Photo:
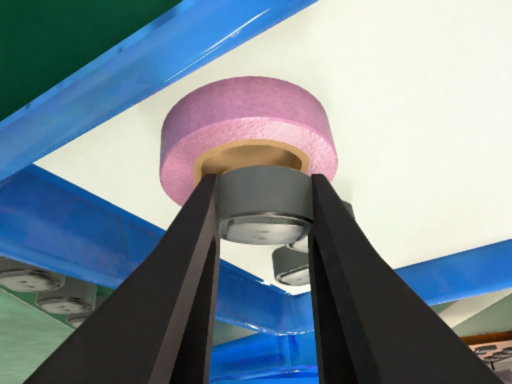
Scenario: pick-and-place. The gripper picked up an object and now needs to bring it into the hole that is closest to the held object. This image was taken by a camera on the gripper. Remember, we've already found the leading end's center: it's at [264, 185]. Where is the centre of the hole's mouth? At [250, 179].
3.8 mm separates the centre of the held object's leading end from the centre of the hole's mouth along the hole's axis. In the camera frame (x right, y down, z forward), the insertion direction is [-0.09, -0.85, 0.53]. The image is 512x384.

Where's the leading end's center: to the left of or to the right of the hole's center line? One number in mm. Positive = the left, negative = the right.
-3.6

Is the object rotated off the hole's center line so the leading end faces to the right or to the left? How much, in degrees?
Right, 6°

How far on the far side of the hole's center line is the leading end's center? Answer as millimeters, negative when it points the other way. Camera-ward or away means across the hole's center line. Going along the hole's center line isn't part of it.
-2.2

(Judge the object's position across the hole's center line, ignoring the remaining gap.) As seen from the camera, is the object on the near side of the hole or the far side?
near

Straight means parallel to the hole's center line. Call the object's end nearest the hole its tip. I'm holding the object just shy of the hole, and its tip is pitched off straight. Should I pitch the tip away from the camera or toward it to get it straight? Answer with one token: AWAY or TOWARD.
AWAY

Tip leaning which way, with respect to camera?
Toward the camera.
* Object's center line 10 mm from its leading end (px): [264, 221]
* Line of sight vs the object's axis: 67°
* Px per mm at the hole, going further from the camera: 2.0
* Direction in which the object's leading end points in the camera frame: [0.01, -0.93, 0.37]
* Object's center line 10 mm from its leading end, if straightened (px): [268, 218]
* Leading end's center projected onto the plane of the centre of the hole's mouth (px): [262, 173]
